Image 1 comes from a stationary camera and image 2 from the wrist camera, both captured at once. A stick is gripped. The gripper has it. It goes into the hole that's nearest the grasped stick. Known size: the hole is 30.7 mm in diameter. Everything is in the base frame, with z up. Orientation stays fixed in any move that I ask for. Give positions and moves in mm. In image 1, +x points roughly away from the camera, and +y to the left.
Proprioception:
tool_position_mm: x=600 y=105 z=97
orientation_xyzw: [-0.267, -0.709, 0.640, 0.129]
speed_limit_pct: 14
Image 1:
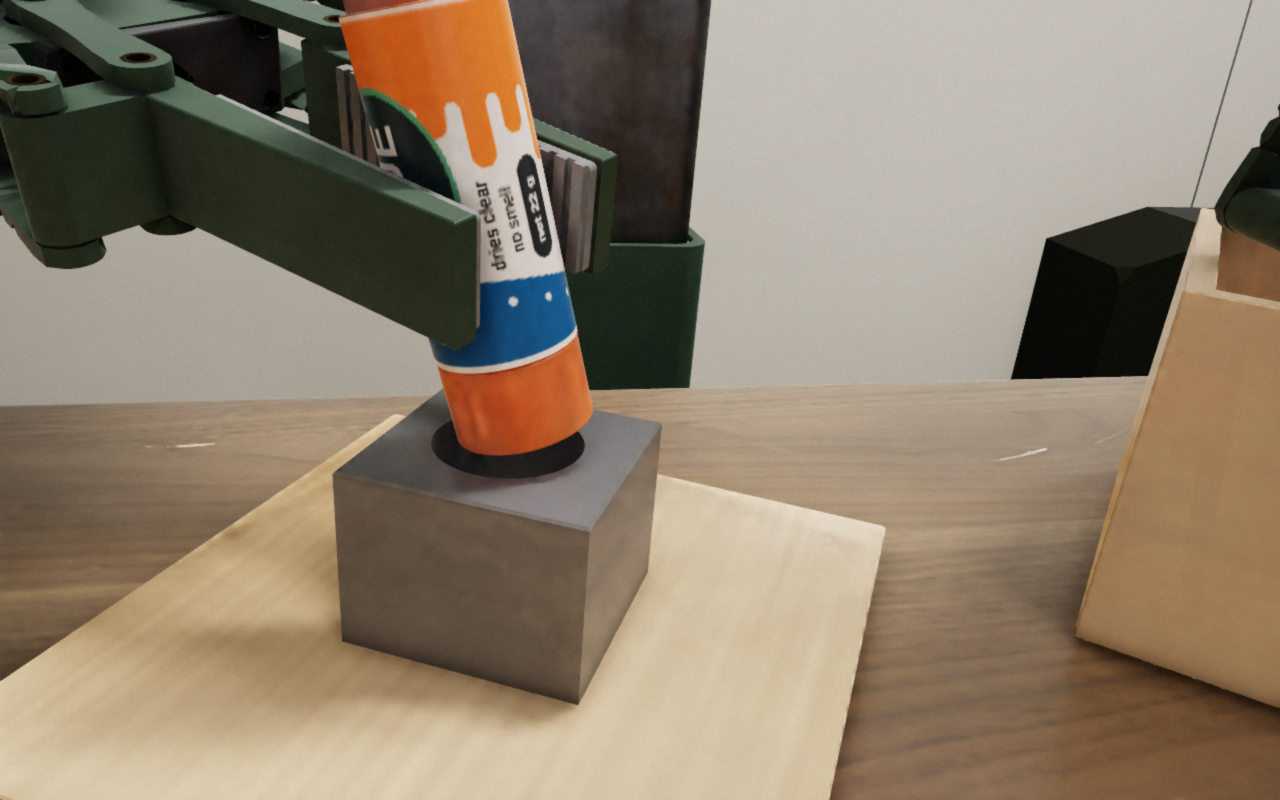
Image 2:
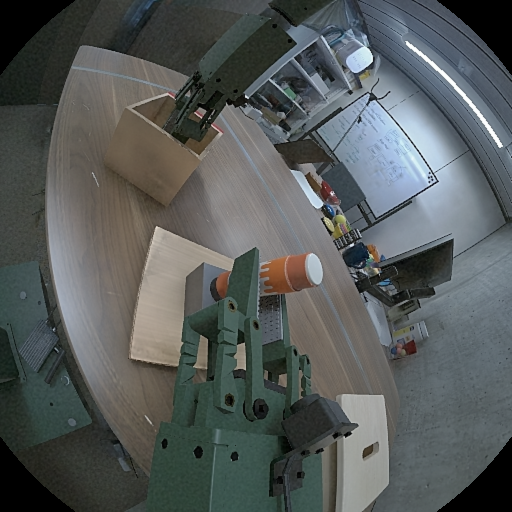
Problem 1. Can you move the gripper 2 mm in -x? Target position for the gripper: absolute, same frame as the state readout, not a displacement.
x=598 y=105 z=97

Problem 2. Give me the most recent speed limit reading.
14%
